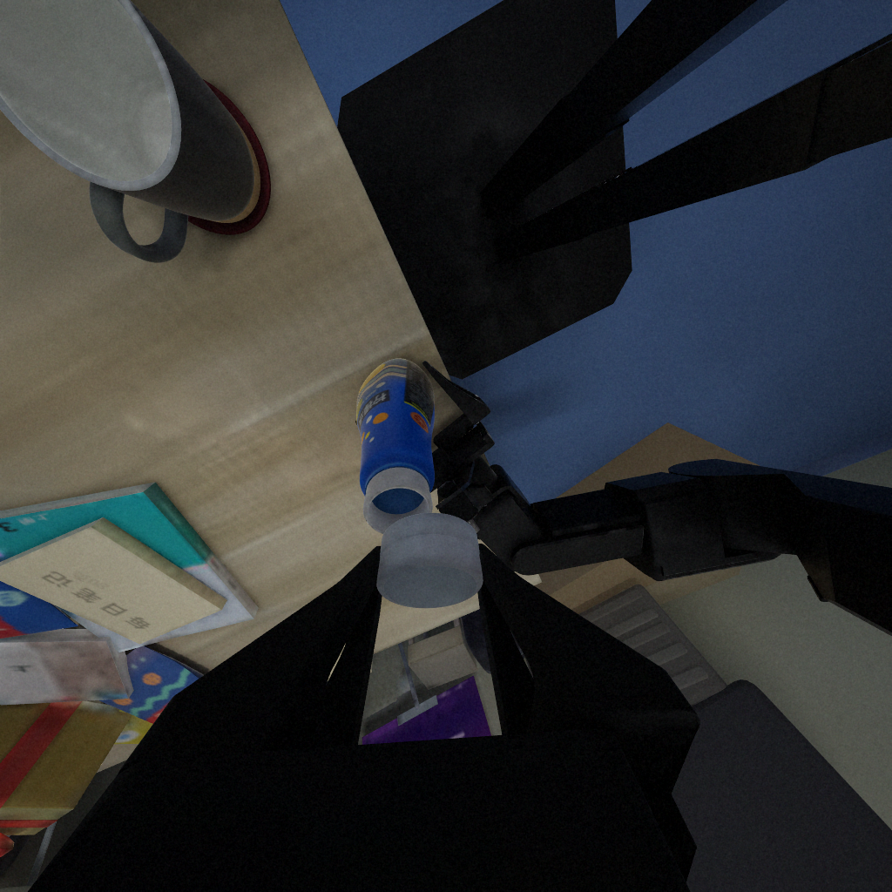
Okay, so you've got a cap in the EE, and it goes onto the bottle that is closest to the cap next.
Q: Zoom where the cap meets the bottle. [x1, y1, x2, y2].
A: [340, 420, 560, 640]
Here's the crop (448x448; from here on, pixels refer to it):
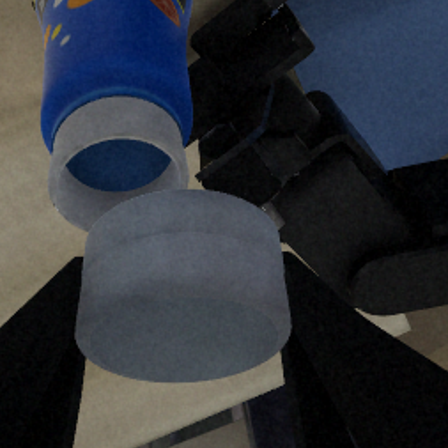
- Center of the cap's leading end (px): (183, 246)
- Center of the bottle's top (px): (120, 187)
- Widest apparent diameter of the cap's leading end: 193 px
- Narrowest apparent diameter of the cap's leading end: 107 px
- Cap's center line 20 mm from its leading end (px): (184, 342)
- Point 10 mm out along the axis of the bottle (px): (120, 216)
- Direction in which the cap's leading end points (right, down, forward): [-0.05, -0.64, 0.77]
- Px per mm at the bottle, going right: 4.1
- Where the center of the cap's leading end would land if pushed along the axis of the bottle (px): (172, 171)
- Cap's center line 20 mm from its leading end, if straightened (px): (196, 330)
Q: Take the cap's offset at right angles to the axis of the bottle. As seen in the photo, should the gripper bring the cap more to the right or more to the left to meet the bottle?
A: It should bring it more to the left.
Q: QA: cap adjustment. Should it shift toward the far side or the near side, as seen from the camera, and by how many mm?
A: Far side, 3 mm
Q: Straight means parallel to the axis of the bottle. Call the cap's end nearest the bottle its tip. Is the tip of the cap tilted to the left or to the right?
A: The tip is tilted to the right.
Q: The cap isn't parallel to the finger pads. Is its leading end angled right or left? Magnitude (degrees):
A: 0 deg
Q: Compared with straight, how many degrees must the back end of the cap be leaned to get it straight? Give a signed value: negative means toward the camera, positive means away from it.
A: -11°
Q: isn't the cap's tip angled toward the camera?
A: yes
